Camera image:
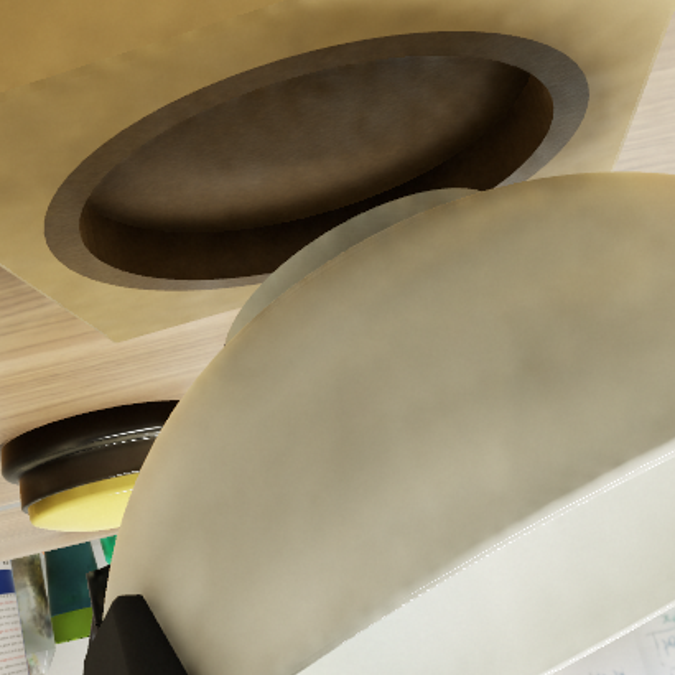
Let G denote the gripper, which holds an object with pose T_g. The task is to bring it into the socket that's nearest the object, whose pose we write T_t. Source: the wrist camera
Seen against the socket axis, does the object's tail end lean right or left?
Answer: Right
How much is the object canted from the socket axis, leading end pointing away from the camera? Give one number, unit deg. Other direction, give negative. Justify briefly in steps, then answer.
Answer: If it were straight, the object would be seen about 75° from end-on
It's seen about 64° from end-on
Its tail end leans 75 - 64 = 11° towards the camera, so its leading end points away from the camera
Answer: 11
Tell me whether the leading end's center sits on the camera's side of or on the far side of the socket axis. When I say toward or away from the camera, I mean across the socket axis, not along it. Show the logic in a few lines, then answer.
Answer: Leading end at (369, 299), socket at (316, 188)
Gap along the axis ≈ 14.9 mm
Pushed straight in, it lands at (347, 225)
Its miss has a component of 44.0 px away from the camera
Scale that way ≈ 1.98 px/mm
Offset = 44.0 / 1.98 = 22.2 mm
Answer: Far side
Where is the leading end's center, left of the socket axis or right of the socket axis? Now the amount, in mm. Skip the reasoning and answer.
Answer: 3.6 mm right
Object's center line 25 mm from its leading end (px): (437, 412)
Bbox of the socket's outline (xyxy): [79, 55, 553, 279]
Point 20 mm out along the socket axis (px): (347, 299)
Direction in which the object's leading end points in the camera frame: [-0.41, -0.77, 0.49]
